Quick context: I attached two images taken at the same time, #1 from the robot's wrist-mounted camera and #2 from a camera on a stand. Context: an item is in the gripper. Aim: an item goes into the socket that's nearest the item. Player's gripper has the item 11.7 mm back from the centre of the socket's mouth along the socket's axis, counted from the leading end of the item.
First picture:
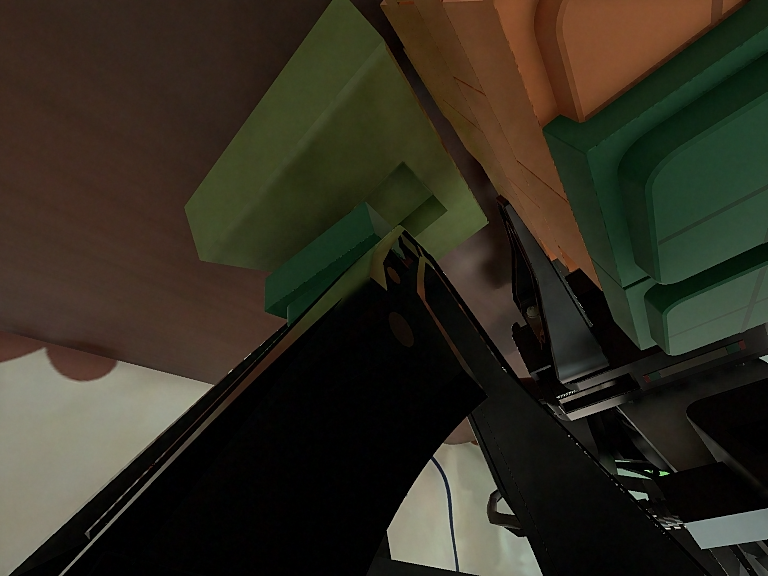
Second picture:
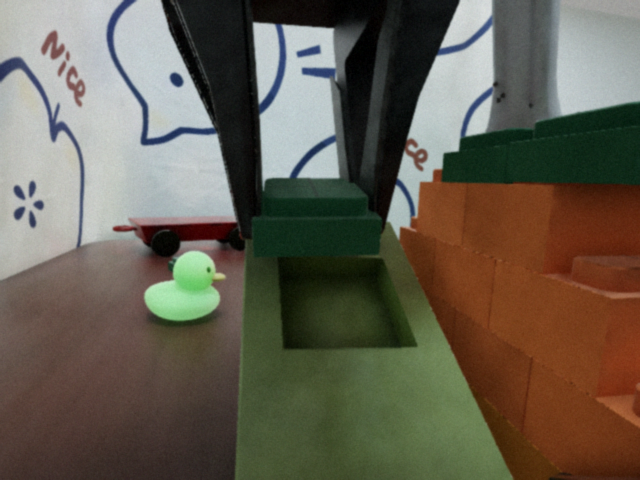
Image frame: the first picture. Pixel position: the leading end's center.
(355, 272)
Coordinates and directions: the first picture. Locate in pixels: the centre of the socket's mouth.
(383, 230)
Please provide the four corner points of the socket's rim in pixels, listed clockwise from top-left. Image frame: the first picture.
(305, 254), (402, 160), (447, 210), (372, 271)
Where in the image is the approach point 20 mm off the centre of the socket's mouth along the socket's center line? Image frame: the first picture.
(416, 284)
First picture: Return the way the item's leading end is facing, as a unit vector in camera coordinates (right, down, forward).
[-0.22, -0.79, 0.57]
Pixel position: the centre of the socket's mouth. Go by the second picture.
(341, 296)
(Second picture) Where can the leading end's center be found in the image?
(311, 235)
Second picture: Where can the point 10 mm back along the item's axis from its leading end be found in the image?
(312, 200)
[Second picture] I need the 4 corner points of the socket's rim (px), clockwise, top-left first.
(277, 254), (382, 258), (418, 347), (283, 349)
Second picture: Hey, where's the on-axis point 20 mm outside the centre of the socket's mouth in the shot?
(356, 241)
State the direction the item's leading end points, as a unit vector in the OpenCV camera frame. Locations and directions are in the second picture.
[-0.03, 0.94, 0.34]
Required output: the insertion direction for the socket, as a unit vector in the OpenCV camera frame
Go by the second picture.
[-0.16, 0.78, 0.60]
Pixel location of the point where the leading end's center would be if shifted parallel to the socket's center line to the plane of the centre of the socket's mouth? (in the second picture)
(306, 265)
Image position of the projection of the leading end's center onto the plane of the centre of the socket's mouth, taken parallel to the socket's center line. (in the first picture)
(337, 238)
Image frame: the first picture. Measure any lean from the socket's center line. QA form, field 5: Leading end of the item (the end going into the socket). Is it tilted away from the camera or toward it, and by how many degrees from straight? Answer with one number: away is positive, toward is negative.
15°
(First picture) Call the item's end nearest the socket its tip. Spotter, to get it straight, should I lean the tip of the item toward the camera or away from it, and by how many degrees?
Toward the camera, 15°
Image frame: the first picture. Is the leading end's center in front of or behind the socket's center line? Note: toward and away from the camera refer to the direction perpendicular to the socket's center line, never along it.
in front
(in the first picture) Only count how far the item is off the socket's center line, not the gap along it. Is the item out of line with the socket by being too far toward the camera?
Yes
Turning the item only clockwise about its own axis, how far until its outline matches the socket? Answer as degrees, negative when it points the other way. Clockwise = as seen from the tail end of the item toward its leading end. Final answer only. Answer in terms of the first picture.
-2
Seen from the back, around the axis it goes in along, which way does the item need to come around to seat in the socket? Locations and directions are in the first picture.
Counterclockwise
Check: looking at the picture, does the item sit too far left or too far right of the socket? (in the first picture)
Too far left
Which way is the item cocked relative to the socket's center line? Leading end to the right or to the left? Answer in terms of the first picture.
right
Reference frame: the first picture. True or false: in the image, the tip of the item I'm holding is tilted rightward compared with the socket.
True
